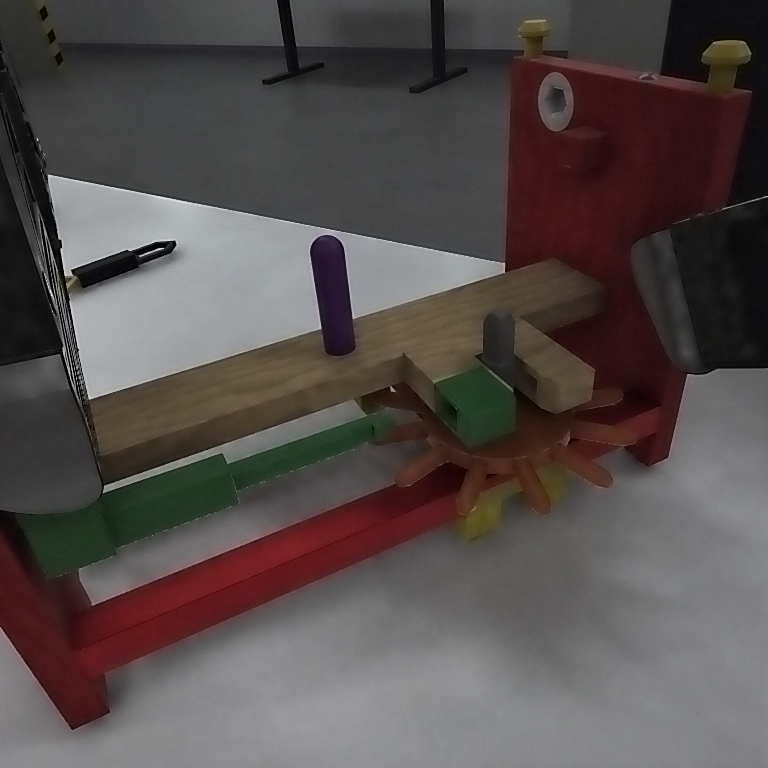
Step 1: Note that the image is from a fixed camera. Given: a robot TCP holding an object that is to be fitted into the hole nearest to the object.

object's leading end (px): (393, 420)
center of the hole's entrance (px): (448, 412)
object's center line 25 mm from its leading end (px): (284, 459)
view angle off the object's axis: 72°
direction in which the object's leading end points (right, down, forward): [0.90, -0.30, 0.30]
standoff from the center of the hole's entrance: 13.2 mm

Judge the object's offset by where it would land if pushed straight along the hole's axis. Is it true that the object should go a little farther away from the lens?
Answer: Yes

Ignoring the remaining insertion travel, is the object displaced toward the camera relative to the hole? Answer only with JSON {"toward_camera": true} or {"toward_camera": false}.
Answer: {"toward_camera": true}

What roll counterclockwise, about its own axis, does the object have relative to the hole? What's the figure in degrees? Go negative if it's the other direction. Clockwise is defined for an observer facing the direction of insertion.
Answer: +9

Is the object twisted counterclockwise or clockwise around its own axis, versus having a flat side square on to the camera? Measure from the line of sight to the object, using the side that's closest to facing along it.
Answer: clockwise
